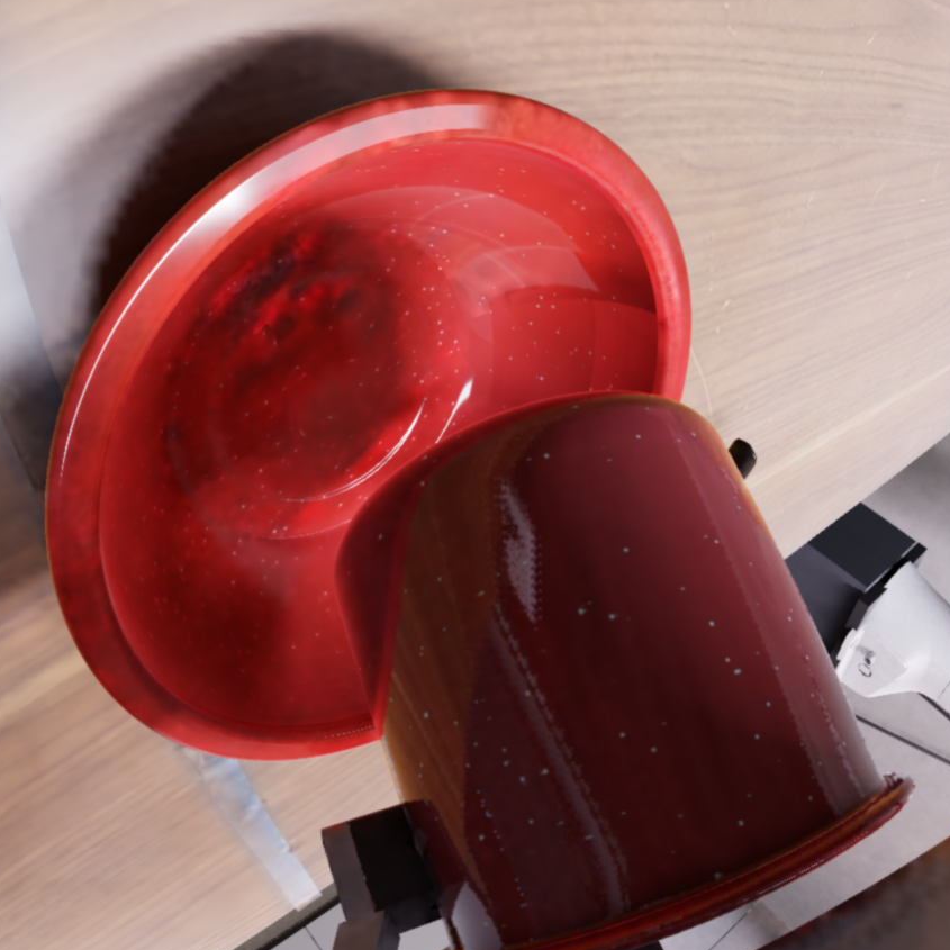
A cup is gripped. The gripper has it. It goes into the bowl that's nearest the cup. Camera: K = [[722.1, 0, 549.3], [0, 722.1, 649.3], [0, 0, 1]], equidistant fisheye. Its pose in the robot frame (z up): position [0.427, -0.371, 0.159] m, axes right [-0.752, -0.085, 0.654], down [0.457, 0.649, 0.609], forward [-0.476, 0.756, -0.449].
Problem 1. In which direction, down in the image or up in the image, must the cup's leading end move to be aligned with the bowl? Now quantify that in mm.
down, 7.9 mm
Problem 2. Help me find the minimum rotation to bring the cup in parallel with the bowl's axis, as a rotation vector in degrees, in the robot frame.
[23, -15, 0]
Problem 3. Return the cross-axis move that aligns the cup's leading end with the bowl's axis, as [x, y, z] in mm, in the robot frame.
[7.5, 3.3, 0.0]
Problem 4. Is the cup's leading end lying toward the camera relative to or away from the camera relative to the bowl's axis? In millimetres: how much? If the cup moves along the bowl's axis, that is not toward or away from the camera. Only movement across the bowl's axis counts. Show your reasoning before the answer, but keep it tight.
Leading end at [522, 502], bowl at [441, 485]
Gap along the axis ≈ 18.1 mm
Pushed straight in, it lands at [469, 461]
Its miss has a component of 6.6 px away from the camera
Scale that way ≈ 3.05 px/mm
Offset = 6.6 / 3.05 = 2.2 mm
=> away, 2.2 mm
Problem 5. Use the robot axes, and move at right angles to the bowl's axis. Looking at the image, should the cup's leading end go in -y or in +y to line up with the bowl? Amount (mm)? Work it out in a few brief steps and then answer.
Move down in the image ≈ 7.9 mm, along [0.78, 0.63, 0.00]
Move away from the camera ≈ -2.2 mm, along [-0.63, 0.78, 0.00]
y: 7.9 × 0.63 + -2.2 × 0.78 = 3.3 mm
=> +y, 3.3 mm
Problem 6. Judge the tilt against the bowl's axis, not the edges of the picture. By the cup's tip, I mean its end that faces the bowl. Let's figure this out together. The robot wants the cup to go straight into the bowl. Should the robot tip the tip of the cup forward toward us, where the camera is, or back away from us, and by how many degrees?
Back away from us, 9 degrees.
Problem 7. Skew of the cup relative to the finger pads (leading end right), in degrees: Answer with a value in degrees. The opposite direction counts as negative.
0
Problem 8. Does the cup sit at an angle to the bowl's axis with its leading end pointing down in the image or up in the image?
up
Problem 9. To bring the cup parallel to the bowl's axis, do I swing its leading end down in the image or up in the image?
down
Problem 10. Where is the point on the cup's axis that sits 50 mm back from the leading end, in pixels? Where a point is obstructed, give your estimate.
[616, 734]
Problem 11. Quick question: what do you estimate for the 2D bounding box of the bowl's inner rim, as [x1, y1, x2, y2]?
[99, 138, 673, 739]
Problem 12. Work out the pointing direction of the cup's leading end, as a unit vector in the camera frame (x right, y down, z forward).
[-0.35, -0.91, 0.23]
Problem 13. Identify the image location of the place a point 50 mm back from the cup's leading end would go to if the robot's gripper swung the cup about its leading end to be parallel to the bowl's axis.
[709, 654]
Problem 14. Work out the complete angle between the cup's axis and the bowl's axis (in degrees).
27°
